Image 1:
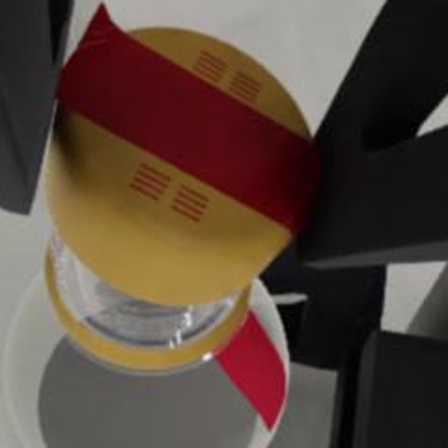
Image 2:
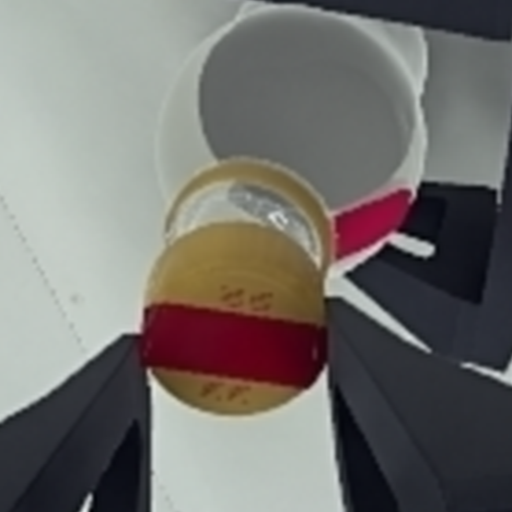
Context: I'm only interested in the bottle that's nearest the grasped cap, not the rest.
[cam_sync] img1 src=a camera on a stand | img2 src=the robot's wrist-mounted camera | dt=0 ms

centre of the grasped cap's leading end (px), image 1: (169, 194)
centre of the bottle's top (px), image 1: (151, 218)
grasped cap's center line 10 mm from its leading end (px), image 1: (192, 147)
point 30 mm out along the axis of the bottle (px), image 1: (155, 31)
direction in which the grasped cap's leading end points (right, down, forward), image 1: [-0.36, 0.32, 0.88]
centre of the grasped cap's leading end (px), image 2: (234, 301)
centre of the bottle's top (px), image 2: (229, 285)
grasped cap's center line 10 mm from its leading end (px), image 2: (235, 336)
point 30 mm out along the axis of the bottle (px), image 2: (183, 392)
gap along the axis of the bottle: 5.5 mm
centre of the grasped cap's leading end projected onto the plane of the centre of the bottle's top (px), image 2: (241, 284)
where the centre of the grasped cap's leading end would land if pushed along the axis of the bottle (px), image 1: (168, 219)
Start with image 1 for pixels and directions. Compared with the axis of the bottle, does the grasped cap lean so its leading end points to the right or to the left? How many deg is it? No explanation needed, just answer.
12.6° left
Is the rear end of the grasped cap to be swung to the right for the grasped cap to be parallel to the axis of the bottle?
no
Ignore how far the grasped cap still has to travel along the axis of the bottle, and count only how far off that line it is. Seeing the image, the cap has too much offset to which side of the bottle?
The right
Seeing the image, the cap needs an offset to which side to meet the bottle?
The left
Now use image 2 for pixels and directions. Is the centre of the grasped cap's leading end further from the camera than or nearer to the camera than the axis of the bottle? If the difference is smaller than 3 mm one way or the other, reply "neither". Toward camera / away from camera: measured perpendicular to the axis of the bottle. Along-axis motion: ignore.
neither
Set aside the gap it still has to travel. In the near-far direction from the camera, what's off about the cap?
It's too near the camera.
